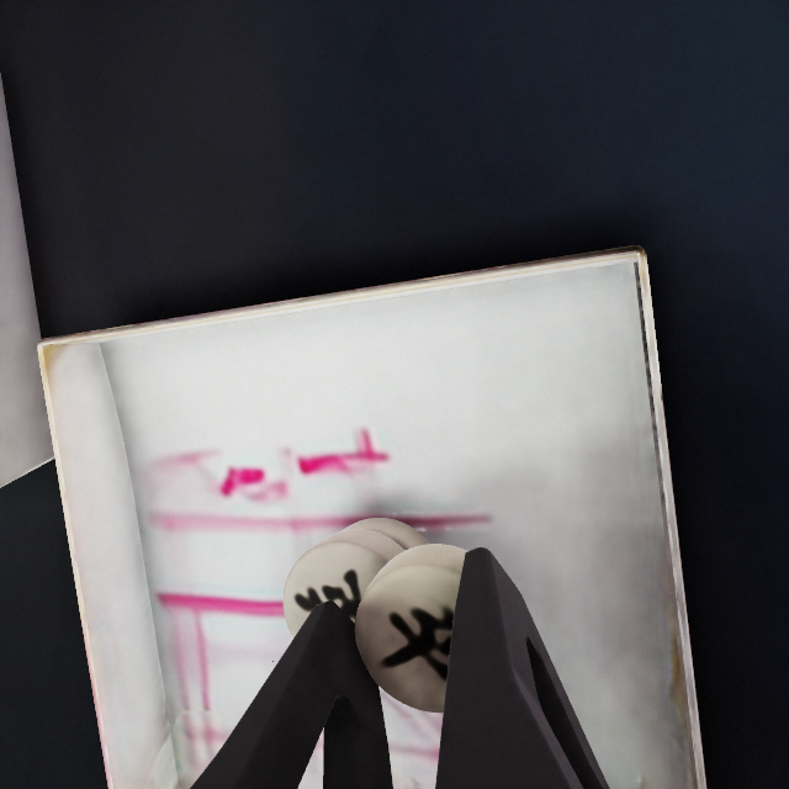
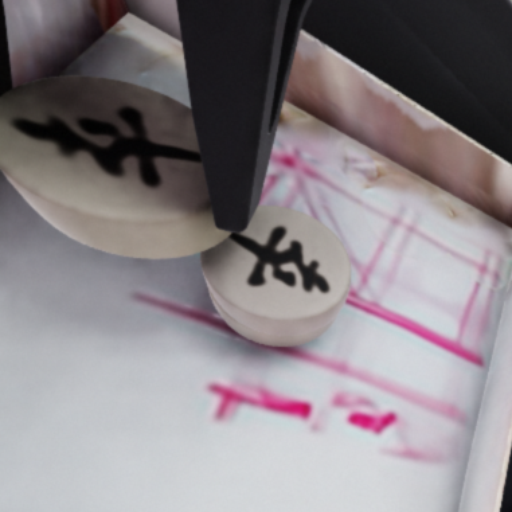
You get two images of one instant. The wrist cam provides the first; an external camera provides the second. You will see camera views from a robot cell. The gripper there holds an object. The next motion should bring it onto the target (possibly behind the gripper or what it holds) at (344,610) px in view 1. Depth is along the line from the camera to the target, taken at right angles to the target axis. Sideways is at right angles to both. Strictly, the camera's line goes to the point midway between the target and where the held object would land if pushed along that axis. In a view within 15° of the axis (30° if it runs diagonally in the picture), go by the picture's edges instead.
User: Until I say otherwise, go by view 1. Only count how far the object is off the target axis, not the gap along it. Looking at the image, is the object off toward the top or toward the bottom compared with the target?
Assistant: It's off toward the top of the image.

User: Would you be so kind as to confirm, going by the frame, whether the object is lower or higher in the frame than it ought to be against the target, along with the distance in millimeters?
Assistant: Higher, 3.3 mm

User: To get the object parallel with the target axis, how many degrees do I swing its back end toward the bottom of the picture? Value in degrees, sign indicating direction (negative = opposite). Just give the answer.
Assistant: -4.2

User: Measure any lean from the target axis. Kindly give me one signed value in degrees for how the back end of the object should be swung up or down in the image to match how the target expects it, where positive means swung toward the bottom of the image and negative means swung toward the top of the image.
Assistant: -4.2°

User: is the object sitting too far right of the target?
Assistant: yes

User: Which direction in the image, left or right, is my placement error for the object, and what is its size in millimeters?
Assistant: Right, 20.1 mm
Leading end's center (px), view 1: [442, 613]
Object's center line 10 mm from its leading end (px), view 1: [430, 639]
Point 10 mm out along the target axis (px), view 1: [325, 630]
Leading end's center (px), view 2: [148, 195]
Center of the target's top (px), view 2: [282, 259]
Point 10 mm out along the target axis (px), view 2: [279, 232]
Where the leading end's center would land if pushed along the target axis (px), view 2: [157, 211]
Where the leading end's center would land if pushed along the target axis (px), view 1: [448, 604]
